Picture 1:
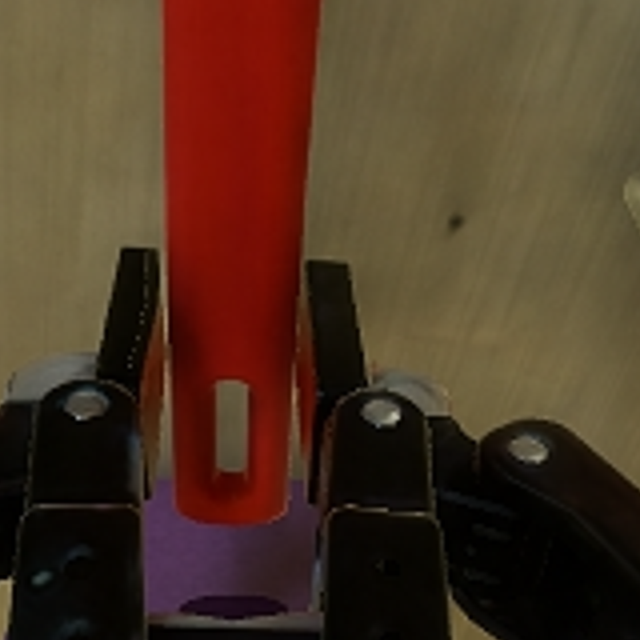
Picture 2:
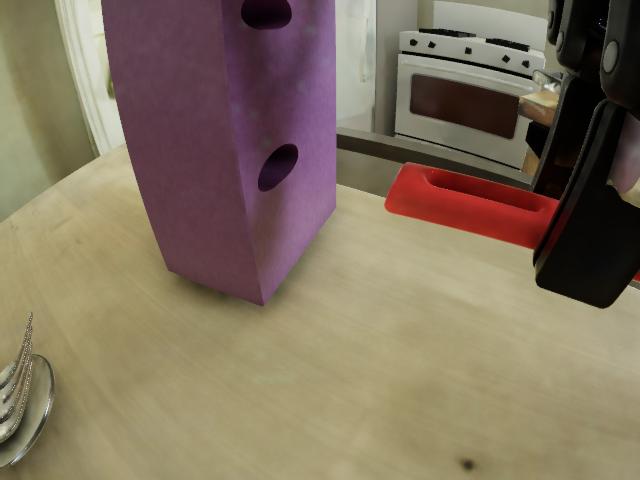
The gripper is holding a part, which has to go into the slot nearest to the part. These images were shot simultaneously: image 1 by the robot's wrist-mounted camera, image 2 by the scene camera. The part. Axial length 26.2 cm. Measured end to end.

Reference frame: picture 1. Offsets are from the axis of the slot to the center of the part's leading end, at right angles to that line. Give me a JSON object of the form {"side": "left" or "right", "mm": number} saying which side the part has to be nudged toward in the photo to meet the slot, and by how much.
{"side": "left", "mm": 1}

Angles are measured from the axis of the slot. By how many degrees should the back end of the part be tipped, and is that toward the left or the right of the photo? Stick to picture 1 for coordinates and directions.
3°, toward the left.

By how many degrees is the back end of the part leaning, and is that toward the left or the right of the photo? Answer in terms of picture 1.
3°, toward the right.

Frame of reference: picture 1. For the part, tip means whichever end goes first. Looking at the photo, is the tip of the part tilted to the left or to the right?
To the left.
